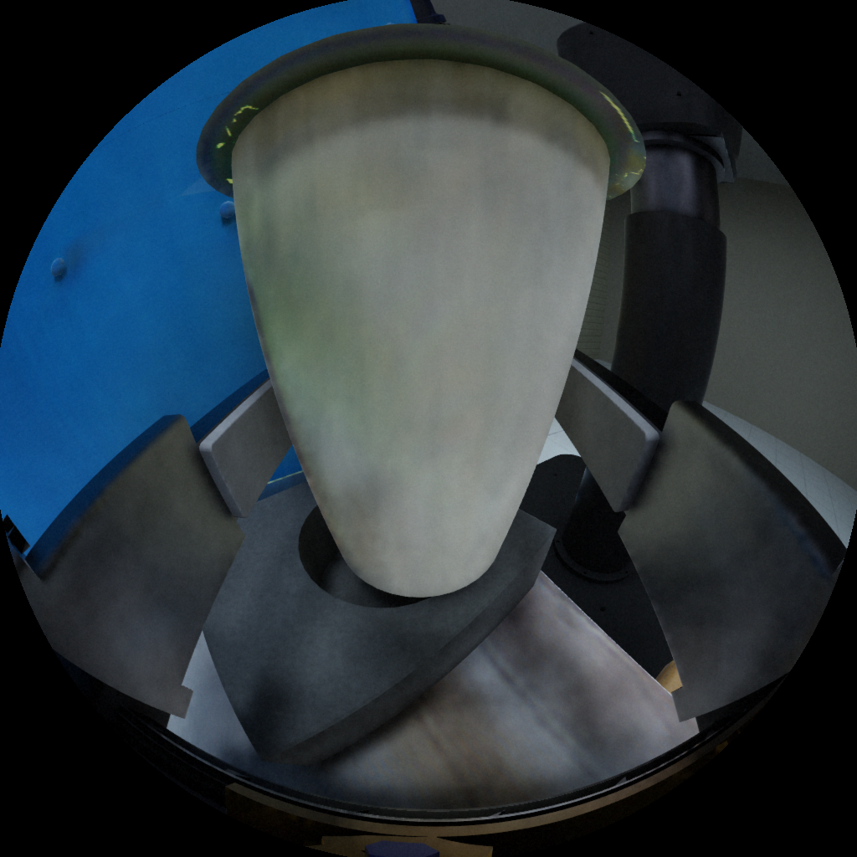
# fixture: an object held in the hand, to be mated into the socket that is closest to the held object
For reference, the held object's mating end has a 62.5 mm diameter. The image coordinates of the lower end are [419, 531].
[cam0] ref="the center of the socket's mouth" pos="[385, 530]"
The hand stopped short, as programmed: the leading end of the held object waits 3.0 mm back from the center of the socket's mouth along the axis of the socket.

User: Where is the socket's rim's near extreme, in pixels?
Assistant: [386, 607]

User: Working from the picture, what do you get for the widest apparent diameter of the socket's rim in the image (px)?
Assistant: 177

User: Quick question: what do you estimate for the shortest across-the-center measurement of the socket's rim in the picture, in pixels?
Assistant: 128

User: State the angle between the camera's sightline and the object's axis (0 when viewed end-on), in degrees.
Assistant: 43

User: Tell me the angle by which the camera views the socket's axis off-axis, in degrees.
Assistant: 44

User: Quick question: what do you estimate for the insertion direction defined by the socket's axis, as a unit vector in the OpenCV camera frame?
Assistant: [-0.01, 0.89, 0.45]

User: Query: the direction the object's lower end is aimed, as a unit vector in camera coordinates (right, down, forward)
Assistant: [-0.01, 0.89, 0.46]

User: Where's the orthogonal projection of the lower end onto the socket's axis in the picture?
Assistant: [384, 525]

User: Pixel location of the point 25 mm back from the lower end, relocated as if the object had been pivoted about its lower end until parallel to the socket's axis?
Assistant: [418, 472]

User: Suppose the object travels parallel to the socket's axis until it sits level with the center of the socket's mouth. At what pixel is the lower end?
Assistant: [419, 537]

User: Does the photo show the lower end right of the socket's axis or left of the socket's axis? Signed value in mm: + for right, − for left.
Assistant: +11.8

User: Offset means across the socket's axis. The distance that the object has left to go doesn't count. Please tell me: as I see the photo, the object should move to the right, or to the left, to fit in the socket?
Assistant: To the left

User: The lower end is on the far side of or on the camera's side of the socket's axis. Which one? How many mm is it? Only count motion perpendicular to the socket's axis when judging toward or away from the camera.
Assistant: 4.4 mm to the camera's side

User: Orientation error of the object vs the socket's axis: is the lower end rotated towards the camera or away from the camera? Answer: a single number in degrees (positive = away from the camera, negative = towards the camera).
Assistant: +1
